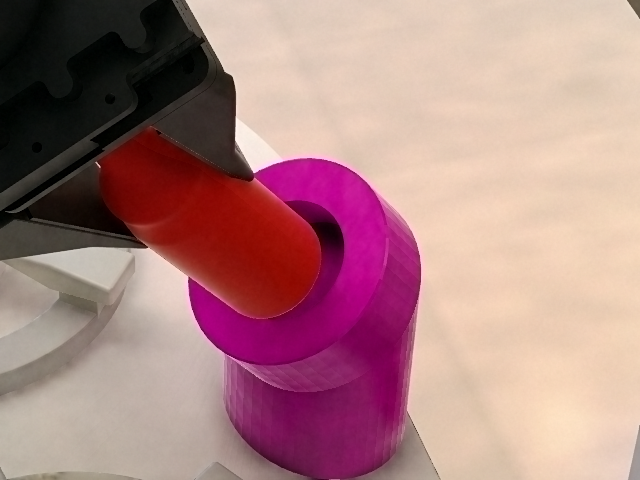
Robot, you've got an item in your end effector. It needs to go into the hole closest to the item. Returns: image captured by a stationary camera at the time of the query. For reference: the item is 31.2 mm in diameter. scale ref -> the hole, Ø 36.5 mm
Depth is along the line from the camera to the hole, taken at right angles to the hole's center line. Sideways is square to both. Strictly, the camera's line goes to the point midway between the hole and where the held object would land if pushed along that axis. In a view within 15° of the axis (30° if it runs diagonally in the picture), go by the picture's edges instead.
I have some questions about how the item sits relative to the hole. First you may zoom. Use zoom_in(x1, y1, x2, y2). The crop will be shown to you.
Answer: zoom_in(100, 50, 490, 440)
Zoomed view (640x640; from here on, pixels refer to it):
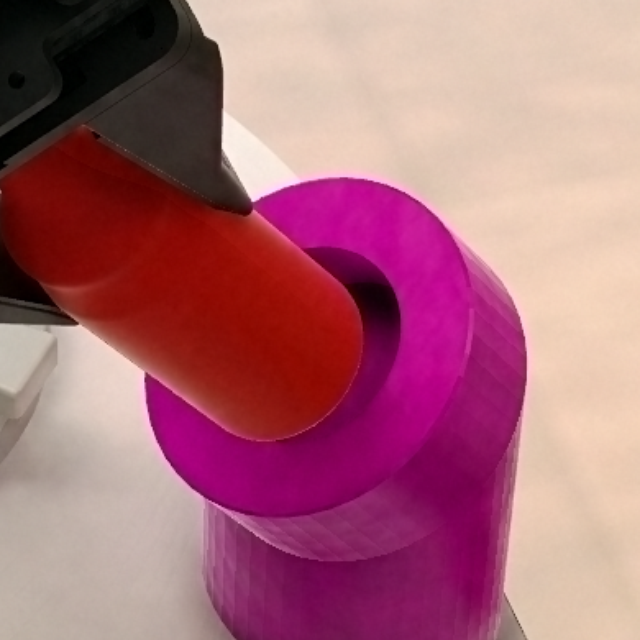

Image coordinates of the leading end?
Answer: (283, 356)

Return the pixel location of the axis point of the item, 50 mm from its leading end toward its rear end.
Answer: (138, 242)

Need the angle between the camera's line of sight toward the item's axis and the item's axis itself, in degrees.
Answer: 35 degrees

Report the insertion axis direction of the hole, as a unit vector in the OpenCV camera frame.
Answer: [0.43, 0.38, 0.82]

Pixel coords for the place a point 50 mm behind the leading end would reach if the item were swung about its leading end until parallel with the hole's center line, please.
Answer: (141, 239)

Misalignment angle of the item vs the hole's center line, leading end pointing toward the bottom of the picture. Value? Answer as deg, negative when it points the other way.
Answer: -1

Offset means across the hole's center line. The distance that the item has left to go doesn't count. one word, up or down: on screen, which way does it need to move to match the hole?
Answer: up

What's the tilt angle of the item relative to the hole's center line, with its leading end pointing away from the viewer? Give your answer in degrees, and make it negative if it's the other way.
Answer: 0

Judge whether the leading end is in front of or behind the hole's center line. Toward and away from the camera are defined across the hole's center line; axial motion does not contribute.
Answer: In front
